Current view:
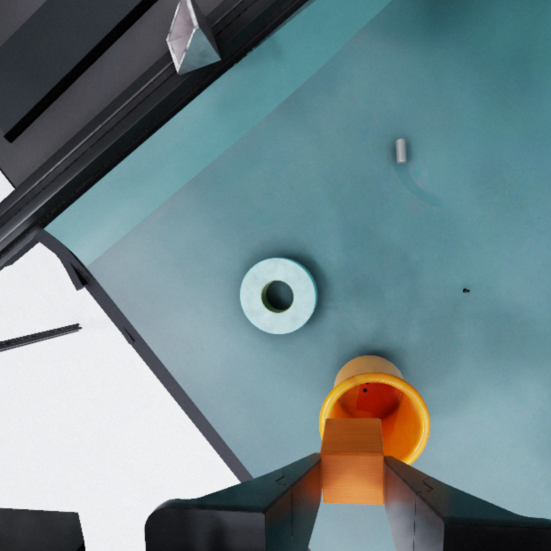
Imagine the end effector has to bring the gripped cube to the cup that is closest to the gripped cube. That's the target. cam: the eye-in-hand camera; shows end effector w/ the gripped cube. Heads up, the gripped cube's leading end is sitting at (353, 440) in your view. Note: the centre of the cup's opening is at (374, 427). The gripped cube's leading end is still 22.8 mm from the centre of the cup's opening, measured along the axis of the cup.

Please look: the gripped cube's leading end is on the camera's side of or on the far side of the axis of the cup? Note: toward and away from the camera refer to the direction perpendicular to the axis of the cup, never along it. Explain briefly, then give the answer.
Leading end at (353, 440), cup at (374, 427)
Gap along the axis ≈ 22.8 mm
Pushed straight in, it lands at (353, 418)
Its miss has a component of 9.2 px towards the camera
Scale that way ≈ 1.75 px/mm
Offset = 9.2 / 1.75 = 5.3 mm
Final answer: camera's side

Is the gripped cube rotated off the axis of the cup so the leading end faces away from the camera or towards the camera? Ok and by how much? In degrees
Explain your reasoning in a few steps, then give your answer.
If it were straight, the gripped cube would be seen about 29° from end-on
It's seen about 37° from end-on
Its rear end leans 37 - 29 = 8° away from the camera, so its leading end points towards the camera
Final answer: 8 deg towards

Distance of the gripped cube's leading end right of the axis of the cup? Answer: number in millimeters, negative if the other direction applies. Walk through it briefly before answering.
Leading end at (353, 440), cup at (374, 427)
Gap along the axis ≈ 22.8 mm
Pushed straight in, it lands at (353, 418)
Its miss has a component of 20.0 px left
Scale that way ≈ 1.86 px/mm
Offset = 20.0 / 1.86 = 10.8 mm
Final answer: -10.8

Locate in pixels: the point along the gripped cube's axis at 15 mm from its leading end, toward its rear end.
(353, 462)

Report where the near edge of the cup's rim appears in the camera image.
(371, 381)

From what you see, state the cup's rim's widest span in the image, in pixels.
95

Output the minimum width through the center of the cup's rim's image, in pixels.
88

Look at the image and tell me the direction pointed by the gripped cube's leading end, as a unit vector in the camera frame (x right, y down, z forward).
[0.09, -0.30, 0.95]

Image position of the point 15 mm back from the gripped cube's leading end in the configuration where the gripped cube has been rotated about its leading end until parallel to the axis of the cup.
(353, 458)
